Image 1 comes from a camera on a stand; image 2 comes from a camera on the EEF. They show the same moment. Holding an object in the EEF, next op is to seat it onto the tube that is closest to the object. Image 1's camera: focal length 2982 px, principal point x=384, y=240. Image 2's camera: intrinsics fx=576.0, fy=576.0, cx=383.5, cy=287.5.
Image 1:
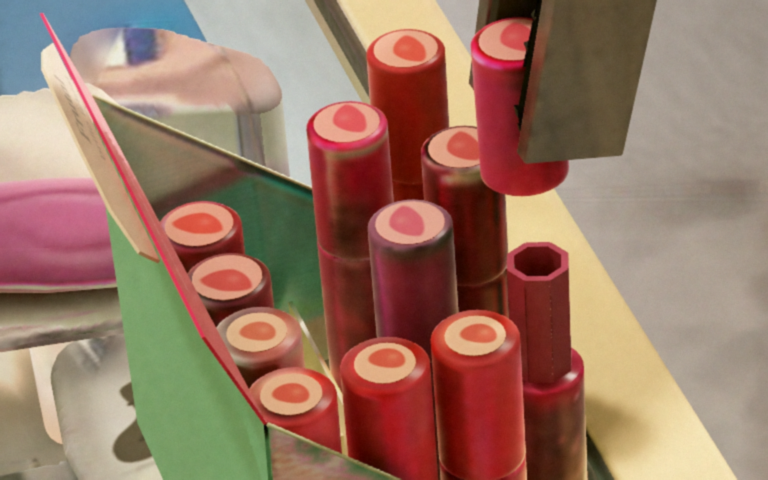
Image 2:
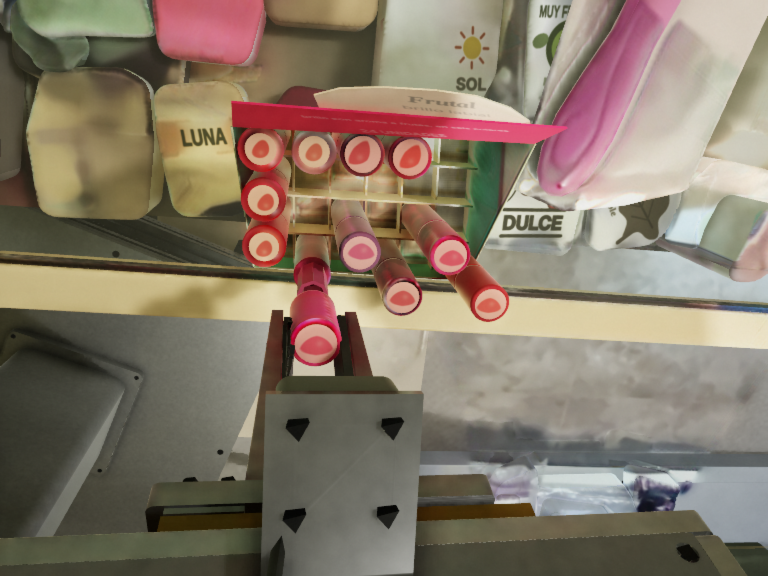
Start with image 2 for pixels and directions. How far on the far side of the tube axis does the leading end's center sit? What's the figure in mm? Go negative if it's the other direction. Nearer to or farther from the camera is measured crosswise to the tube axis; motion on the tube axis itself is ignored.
-2.0

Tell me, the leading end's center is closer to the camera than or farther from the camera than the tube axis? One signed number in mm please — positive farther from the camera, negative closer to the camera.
-2.0

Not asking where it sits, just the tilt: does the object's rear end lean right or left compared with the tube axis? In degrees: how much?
right, 2°

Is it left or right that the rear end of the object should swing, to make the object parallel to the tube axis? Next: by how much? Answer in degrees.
left, 2°

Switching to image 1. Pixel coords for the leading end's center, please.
x=524, y=171

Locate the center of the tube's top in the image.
x=537, y=260

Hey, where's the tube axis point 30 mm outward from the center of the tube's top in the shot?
x=532, y=137

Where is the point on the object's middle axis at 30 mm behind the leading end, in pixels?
x=515, y=40

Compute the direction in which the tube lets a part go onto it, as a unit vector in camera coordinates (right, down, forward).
[0.06, 0.78, 0.62]

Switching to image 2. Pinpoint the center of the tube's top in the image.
x=312, y=295

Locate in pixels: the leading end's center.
x=312, y=311

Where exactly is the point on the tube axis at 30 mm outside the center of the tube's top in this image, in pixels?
x=313, y=323

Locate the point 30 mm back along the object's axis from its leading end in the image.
x=316, y=343

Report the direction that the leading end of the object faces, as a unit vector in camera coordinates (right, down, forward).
[-0.15, -0.32, 0.94]

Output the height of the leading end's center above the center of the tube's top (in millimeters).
22.9 mm

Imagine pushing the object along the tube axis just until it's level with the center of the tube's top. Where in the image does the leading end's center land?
x=312, y=290

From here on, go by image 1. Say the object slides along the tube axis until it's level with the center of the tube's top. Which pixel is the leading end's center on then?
x=528, y=264

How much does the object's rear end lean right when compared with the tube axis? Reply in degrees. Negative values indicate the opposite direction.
-1

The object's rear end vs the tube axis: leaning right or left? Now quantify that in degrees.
left, 1°
